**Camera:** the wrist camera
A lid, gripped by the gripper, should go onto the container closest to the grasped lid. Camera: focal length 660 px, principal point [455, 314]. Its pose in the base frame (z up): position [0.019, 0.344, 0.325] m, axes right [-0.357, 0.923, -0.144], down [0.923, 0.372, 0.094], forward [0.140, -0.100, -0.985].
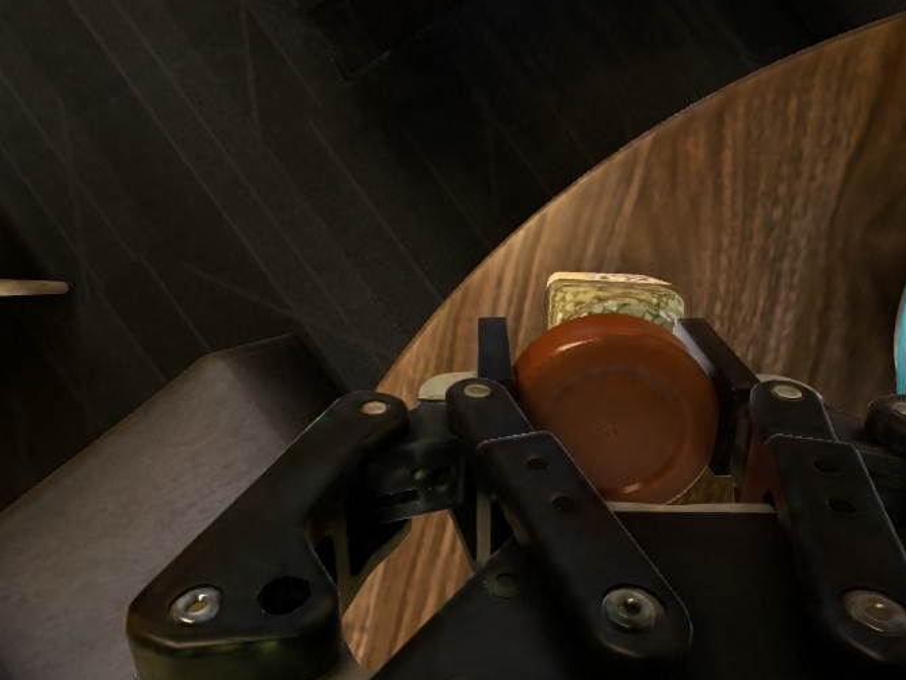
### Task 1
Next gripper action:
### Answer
Swing the lid's tail end 6° left and 14° up in the image, pivoting on its leading end. Shift the lid 6.8 mm right and 4.1 mm up in the image. Then push it straight on.

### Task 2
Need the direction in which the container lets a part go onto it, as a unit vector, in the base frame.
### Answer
[0.00, 0.00, -1.00]

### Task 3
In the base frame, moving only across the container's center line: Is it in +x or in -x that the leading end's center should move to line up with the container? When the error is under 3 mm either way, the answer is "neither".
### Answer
-x

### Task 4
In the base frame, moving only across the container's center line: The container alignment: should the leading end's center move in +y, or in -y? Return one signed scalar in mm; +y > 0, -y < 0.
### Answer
4.8

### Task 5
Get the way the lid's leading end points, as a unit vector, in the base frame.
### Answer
[-0.19, -0.18, -0.97]
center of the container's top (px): [620, 367]
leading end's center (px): [602, 406]
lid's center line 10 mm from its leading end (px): [610, 429]
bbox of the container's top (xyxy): [550, 298, 693, 435]
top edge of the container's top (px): [622, 296]
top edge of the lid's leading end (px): [609, 311]
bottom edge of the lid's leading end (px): [596, 493]
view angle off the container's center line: 11°
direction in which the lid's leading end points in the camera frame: [0.04, -0.33, 0.94]
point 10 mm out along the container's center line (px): [624, 374]
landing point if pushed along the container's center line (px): [594, 381]
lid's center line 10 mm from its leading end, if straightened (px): [606, 418]
